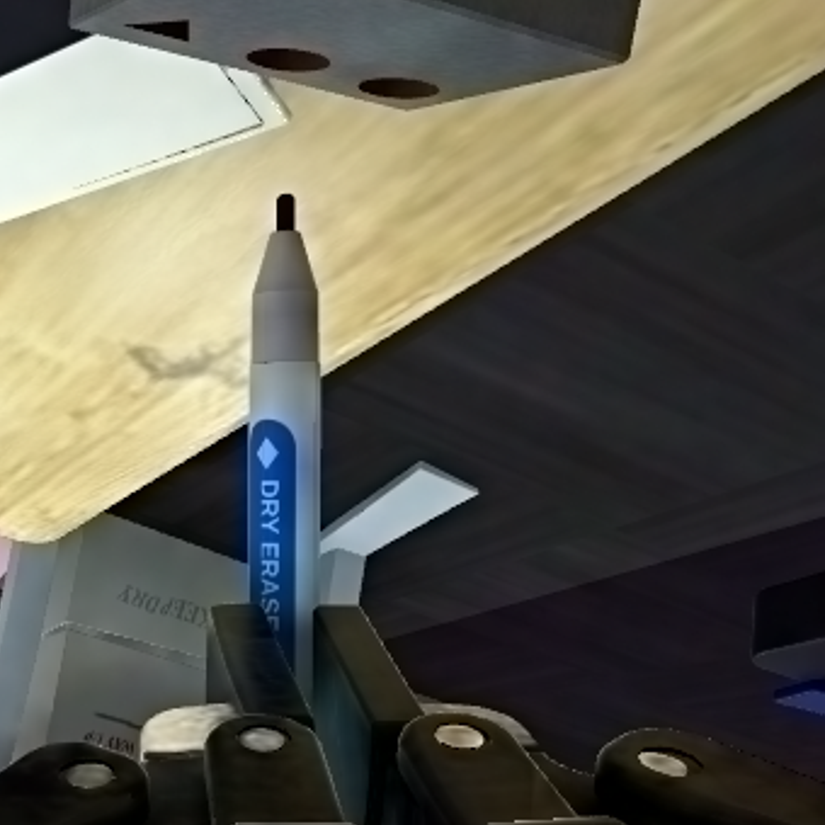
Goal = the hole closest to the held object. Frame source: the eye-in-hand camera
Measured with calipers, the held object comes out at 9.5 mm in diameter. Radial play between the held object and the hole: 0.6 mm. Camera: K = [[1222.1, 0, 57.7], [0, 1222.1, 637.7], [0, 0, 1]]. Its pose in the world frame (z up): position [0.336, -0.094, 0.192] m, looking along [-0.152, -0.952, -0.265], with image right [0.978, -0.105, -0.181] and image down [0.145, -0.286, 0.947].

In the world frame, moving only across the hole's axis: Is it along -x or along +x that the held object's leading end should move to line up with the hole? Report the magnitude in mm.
-x, 2 mm
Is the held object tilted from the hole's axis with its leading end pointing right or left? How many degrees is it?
Left, 8°
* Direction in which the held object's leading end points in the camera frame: [-0.02, -0.99, -0.12]
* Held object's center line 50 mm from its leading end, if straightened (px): [232, 567]
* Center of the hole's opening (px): [288, 60]
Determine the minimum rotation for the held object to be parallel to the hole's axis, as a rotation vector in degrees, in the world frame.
[4, -7, -4]
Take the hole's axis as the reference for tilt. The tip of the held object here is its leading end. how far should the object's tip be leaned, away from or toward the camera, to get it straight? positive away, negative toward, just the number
-4°
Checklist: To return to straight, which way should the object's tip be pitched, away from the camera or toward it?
The tip should be pitched 4° toward the camera.
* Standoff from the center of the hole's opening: 16 mm
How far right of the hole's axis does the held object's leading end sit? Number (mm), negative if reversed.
2
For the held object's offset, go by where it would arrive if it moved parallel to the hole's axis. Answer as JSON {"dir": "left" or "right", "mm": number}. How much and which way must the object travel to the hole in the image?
{"dir": "left", "mm": 2}
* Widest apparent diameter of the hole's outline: 84 px
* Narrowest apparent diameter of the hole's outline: 22 px
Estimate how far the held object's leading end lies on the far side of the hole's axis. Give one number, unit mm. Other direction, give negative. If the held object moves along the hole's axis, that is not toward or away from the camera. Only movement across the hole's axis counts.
2
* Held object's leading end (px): [285, 193]
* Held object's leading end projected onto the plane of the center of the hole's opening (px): [303, 66]
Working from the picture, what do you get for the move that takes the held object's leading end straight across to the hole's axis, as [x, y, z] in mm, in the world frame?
[-2.0, 2.1, 1.1]
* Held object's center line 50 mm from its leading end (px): [284, 573]
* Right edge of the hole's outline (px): [330, 63]
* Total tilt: 9°
